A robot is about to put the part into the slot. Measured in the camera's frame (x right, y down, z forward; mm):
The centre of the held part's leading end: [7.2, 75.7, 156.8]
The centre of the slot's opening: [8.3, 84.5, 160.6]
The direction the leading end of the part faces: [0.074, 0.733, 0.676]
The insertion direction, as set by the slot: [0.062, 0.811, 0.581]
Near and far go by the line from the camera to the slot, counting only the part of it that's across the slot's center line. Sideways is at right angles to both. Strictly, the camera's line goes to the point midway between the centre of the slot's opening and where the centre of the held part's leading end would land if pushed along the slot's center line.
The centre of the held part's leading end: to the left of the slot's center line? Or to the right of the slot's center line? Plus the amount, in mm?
left, 0.4 mm

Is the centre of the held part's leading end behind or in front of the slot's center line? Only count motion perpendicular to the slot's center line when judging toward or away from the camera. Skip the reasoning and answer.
behind

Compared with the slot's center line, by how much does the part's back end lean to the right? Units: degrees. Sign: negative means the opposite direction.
-1

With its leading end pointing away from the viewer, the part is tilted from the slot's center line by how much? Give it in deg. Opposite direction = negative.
7
